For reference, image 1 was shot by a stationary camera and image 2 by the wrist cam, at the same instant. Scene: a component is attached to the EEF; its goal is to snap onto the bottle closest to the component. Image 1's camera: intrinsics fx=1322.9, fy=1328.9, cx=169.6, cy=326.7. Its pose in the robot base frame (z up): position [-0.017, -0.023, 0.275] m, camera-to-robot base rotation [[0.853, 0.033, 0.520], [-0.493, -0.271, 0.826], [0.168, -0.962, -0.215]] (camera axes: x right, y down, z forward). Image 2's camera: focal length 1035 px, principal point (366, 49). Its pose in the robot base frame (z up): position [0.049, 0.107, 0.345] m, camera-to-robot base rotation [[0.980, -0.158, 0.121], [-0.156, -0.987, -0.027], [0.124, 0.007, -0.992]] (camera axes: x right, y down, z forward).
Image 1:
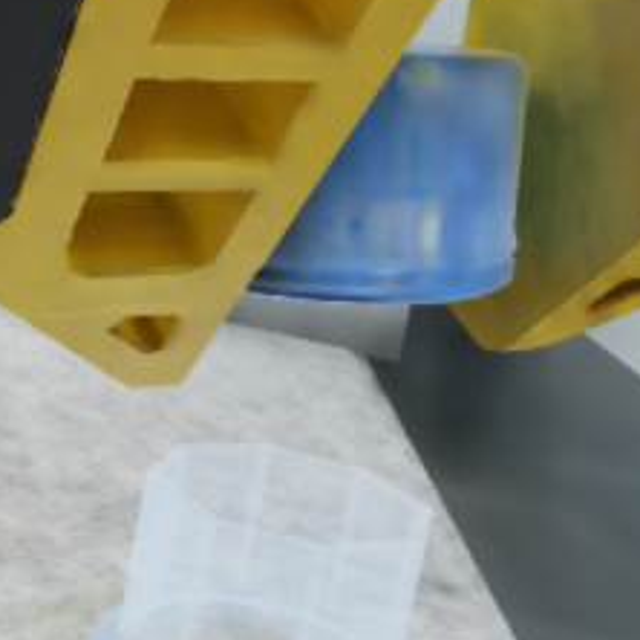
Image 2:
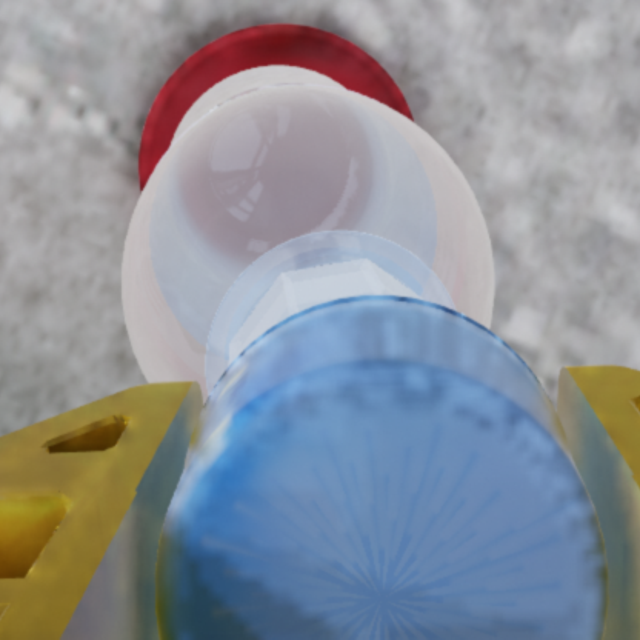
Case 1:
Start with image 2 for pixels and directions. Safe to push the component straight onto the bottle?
No. Tilt the component's rear end 7° to the right and 3° away from the viewer, pivoting on its leading end. Shift the component 0.0018 m away from the viewer. Then slide it straight on.

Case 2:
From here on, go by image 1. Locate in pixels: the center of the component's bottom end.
(325, 263)

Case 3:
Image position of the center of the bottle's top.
(292, 492)

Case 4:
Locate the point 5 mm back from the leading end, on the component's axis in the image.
(329, 206)

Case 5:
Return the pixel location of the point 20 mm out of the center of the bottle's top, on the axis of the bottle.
(335, 276)

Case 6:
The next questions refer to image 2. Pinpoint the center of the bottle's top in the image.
(353, 415)

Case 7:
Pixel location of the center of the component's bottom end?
(378, 481)

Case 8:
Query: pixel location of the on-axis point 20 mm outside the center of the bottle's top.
(379, 499)

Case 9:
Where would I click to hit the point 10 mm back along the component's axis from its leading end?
(380, 536)

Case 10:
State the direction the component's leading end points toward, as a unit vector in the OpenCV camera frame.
[0.00, 0.01, 1.00]

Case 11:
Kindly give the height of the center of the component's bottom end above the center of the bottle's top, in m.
0.0208

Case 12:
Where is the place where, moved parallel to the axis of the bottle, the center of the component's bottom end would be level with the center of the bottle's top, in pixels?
(351, 398)

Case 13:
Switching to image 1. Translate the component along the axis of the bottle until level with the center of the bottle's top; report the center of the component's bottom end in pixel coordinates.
(281, 484)

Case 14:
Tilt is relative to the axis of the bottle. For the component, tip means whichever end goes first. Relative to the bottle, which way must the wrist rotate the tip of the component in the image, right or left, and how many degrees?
Left, 6 degrees

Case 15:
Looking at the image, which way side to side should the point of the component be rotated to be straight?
Left
